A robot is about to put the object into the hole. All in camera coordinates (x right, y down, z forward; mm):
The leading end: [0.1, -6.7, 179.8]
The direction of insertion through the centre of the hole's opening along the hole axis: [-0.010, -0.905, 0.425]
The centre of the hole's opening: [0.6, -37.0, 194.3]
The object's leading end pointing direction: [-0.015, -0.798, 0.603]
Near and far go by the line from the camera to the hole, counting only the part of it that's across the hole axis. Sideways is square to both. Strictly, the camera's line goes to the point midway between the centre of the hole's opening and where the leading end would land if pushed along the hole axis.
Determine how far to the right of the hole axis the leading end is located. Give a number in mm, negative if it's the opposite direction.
-0.8
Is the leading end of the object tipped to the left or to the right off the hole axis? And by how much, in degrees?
0°
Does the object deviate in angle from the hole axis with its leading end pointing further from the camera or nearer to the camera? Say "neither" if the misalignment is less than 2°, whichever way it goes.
further
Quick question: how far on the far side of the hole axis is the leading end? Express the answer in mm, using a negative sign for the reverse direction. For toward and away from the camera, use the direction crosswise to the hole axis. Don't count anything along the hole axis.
-0.3
